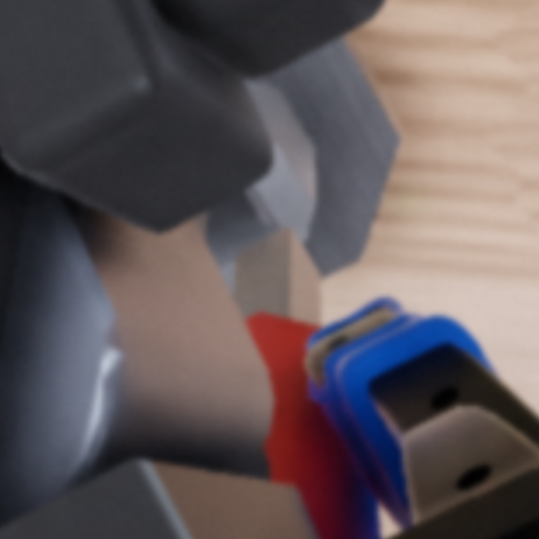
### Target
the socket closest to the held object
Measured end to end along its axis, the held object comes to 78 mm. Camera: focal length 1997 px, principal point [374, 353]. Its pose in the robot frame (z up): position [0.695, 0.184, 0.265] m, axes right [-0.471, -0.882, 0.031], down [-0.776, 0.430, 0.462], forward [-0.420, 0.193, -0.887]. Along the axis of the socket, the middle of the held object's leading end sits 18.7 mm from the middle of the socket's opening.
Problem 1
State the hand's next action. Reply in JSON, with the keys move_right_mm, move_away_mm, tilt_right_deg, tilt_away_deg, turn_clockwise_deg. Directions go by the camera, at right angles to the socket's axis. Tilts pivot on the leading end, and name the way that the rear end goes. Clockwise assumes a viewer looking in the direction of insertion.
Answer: {"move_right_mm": -8.1, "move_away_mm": 3.4, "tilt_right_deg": 0, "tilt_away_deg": 0, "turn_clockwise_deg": 1}
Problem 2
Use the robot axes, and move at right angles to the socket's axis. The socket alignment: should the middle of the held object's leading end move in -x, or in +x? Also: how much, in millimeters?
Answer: 1.6 mm +x
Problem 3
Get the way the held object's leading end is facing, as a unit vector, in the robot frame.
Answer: [0.00, 0.00, -1.00]
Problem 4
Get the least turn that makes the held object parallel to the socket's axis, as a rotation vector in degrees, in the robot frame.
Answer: [0, 0, 0]
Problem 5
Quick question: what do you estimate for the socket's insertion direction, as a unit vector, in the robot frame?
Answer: [0.00, 0.00, -1.00]
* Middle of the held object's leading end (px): [278, 258]
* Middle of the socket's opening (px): [215, 217]
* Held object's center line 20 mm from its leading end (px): [276, 334]
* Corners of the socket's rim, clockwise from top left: [150, 200], [232, 157], [279, 233], [198, 274]
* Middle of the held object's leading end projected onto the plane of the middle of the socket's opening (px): [280, 196]
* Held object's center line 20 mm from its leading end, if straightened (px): [276, 333]
